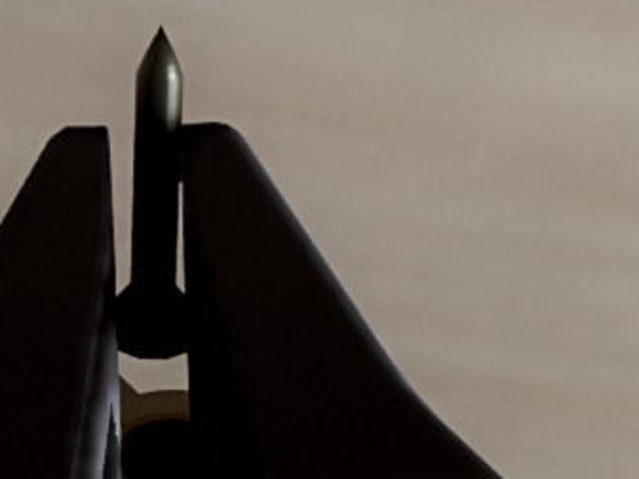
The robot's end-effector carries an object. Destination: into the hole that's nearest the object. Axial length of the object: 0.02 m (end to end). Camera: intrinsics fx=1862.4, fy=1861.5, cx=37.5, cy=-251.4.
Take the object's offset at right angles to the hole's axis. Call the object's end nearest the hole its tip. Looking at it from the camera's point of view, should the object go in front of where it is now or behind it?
behind

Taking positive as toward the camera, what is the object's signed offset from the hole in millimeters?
+1.8 mm

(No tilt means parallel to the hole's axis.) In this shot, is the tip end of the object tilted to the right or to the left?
It's tilted to the left.
